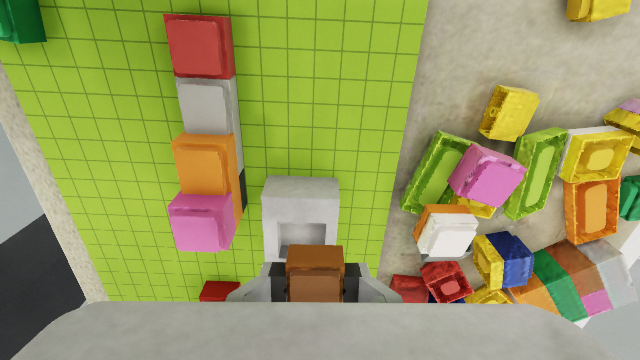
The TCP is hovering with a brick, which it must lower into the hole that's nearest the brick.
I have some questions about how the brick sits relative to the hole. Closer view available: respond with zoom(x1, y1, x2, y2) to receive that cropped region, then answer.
zoom(220, 150, 400, 330)
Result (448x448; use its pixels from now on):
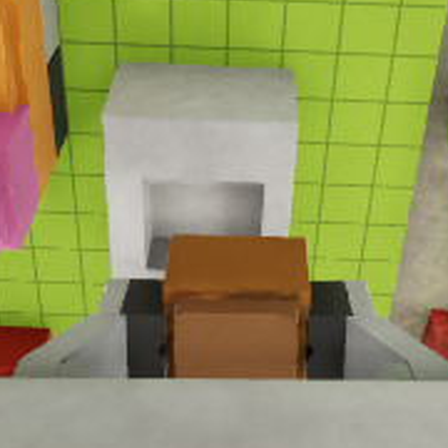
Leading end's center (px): [237, 287]
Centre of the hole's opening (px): [202, 228]
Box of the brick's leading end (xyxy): [171, 233, 305, 338]
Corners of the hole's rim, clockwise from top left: [141, 178], [265, 183], [258, 274], [145, 269]
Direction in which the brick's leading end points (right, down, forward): [0.01, -0.41, 0.91]
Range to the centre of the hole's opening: 21.1 cm
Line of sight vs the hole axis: 41.1°
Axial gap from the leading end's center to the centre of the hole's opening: 29.0 mm
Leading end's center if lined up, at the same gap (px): [195, 305]
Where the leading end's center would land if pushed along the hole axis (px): [240, 211]
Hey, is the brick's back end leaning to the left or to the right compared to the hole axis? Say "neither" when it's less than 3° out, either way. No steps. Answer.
neither
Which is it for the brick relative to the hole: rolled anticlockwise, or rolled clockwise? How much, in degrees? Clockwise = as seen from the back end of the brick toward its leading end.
1.4° anticlockwise
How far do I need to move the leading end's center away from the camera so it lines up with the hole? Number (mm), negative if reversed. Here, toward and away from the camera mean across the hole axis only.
6.9
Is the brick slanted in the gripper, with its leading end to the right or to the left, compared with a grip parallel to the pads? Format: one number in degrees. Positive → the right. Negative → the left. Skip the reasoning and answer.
0.8
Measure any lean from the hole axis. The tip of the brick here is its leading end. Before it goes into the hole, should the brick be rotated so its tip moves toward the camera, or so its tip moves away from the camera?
It should be rotated so its tip moves toward the camera.
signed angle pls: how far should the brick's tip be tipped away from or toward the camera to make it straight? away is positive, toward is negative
-4.5°
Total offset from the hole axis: 12.3 mm
